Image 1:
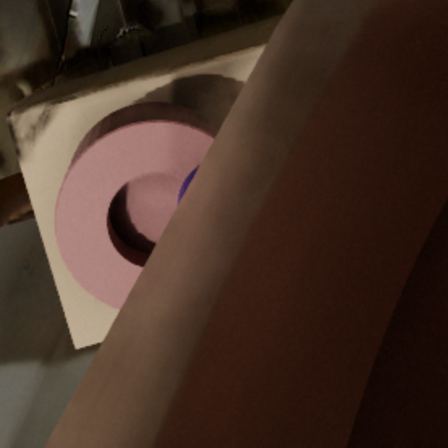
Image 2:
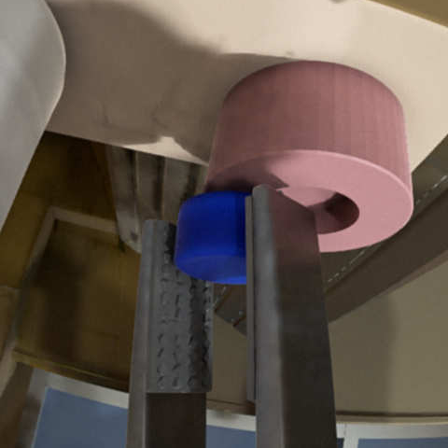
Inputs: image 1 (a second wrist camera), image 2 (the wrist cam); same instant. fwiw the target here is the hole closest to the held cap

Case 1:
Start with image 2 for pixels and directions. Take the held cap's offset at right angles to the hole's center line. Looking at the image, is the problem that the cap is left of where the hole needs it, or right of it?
It's left of it.

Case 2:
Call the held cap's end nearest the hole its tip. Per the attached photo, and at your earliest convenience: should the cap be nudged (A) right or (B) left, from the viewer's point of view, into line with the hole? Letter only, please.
A

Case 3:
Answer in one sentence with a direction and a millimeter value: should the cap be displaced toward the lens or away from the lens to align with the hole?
It should be displaced 3.5 mm away from the lens.

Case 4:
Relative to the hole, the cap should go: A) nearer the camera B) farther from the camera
B

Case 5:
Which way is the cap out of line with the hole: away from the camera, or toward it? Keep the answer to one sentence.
It is out of line toward the camera.

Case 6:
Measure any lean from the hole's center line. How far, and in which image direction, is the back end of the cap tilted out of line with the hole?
6° to the right

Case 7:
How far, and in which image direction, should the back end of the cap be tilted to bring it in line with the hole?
6° to the left

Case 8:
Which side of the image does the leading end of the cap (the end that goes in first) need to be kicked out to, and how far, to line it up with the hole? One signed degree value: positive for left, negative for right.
-6°
